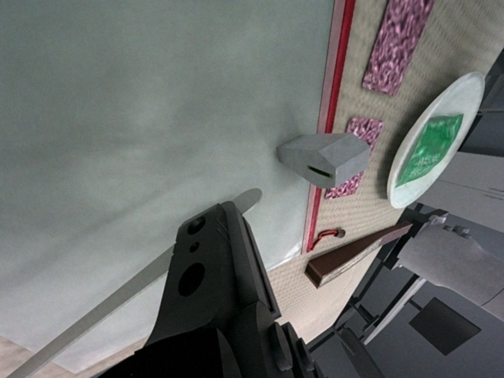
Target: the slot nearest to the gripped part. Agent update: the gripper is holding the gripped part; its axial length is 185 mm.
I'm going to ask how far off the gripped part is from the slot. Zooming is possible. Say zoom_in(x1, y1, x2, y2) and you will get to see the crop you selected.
zoom_in(220, 110, 360, 250)
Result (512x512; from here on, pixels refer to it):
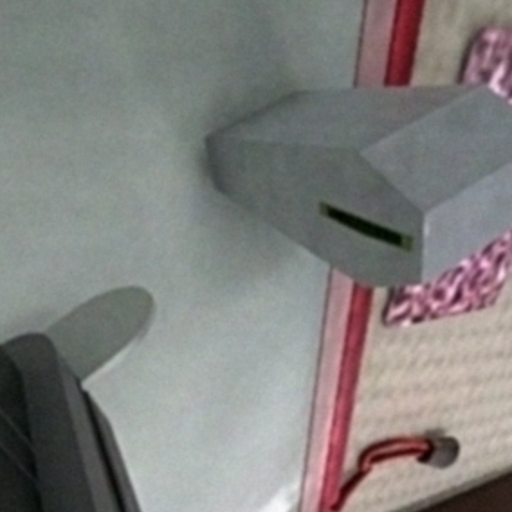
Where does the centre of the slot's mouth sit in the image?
(361, 226)
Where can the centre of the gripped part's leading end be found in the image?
(149, 294)
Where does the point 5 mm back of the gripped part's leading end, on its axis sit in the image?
(118, 317)
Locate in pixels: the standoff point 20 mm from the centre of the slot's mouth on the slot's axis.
(254, 289)
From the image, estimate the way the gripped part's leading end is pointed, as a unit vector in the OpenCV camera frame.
[0.79, -0.59, 0.17]
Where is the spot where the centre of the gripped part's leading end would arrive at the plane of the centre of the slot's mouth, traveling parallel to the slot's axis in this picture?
(358, 176)
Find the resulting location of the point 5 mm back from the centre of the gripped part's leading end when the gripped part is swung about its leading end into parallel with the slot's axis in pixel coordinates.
(115, 313)
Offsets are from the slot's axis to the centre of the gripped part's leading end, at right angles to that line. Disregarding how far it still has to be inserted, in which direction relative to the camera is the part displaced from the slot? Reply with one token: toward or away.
toward
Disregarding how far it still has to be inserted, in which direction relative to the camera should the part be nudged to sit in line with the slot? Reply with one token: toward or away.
away
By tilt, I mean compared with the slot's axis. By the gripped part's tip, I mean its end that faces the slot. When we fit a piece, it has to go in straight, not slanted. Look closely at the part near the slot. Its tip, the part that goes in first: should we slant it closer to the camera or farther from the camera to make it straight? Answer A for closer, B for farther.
B
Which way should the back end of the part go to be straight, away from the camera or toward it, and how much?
Toward the camera, 3 degrees.
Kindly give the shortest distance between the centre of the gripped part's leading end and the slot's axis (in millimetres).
8.3 mm
